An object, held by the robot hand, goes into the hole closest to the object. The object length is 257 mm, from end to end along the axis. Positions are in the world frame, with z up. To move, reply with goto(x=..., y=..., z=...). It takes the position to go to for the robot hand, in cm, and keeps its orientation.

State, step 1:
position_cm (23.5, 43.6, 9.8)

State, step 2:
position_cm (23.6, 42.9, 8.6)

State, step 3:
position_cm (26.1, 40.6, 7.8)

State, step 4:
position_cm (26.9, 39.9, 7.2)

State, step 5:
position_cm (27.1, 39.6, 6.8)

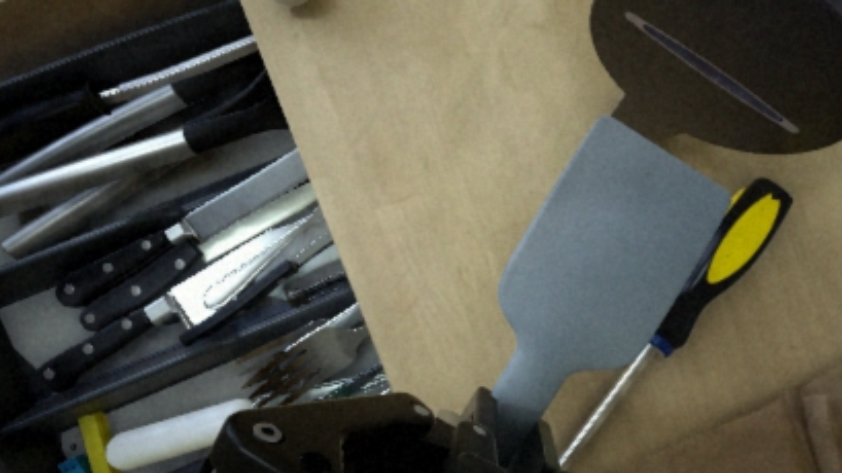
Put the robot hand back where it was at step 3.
goto(x=26.1, y=40.6, z=7.8)

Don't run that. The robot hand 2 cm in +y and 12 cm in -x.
goto(x=15.1, y=41.6, z=6.8)
